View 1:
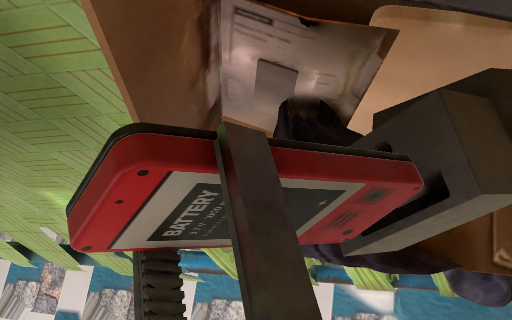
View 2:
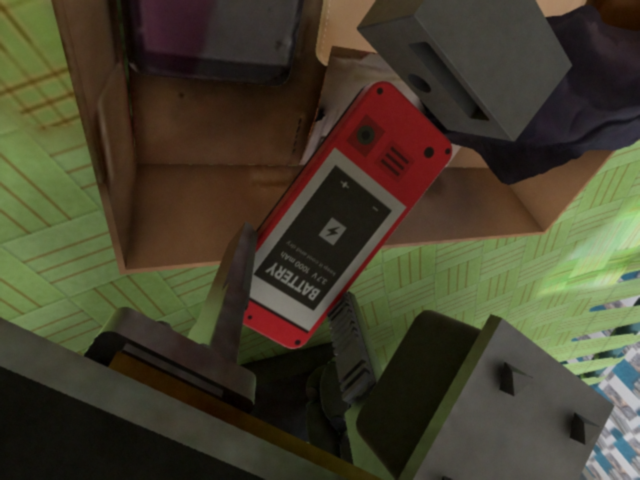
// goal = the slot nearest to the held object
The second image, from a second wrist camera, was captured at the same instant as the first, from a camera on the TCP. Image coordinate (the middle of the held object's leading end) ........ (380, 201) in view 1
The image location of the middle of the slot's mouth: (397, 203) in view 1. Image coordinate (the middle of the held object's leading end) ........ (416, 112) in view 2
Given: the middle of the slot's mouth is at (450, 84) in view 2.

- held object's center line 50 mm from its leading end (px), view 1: (279, 198)
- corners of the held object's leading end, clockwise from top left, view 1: (339, 214), (412, 158), (427, 187), (351, 240)
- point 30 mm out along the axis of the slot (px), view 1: (347, 204)
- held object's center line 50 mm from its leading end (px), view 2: (340, 211)
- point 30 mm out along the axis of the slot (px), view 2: (406, 144)
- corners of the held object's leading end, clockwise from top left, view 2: (375, 79), (387, 77), (455, 145), (440, 142)
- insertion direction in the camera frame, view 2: [0.59, -0.81, -0.09]
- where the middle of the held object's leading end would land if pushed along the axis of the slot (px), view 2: (444, 74)
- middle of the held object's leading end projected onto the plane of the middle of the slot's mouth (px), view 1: (410, 201)
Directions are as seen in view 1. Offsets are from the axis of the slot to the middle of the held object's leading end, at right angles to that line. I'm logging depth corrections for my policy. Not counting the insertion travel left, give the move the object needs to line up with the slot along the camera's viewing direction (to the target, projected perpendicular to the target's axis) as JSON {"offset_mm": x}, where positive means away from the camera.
{"offset_mm": 6}
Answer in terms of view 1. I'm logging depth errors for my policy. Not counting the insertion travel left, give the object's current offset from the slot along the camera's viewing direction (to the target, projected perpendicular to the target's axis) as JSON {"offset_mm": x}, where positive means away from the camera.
{"offset_mm": -6}
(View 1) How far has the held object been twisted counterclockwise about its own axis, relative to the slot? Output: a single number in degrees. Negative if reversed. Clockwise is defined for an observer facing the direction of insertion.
8
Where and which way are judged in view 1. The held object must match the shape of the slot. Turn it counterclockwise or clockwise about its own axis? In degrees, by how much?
clockwise, 8°
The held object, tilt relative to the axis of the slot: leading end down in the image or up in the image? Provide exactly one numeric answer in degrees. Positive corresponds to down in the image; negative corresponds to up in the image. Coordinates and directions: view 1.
2
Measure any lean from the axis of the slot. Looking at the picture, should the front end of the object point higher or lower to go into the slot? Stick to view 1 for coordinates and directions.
higher
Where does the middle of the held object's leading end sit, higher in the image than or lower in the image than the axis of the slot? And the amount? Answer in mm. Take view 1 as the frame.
higher, 1 mm
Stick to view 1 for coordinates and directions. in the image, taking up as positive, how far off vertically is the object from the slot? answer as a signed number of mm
+1 mm
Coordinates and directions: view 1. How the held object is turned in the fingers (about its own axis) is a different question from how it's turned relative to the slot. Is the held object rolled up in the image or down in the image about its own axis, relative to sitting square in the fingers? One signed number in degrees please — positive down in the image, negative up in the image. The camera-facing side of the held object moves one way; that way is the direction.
3
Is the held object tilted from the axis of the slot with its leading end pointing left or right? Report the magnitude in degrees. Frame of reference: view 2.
right, 1°
